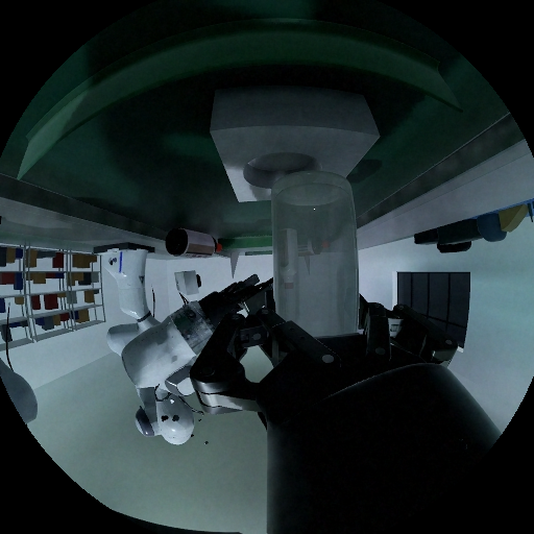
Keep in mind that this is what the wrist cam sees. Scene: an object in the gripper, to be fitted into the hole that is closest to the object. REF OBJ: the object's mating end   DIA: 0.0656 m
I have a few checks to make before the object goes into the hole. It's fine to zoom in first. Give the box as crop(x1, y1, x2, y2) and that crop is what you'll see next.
crop(140, 160, 440, 460)
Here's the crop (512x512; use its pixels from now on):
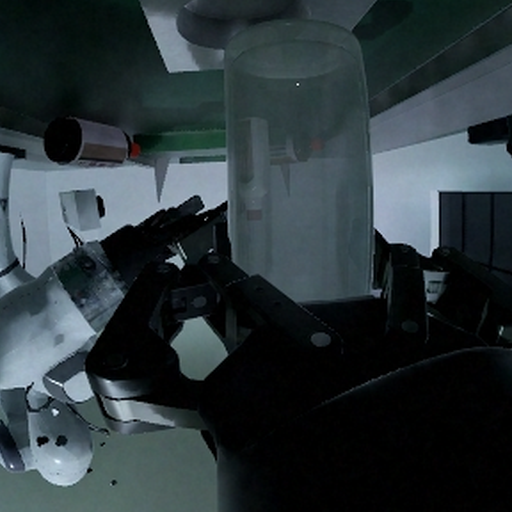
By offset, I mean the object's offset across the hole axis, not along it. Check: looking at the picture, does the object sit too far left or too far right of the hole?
Too far right
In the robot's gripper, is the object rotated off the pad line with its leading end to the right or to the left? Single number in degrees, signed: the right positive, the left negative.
-1
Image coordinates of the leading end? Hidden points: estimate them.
x=291, y=47
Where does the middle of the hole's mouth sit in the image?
x=243, y=24
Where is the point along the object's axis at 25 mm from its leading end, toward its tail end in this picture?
x=295, y=96
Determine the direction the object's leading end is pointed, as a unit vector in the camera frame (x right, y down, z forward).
[-0.03, -1.00, 0.02]
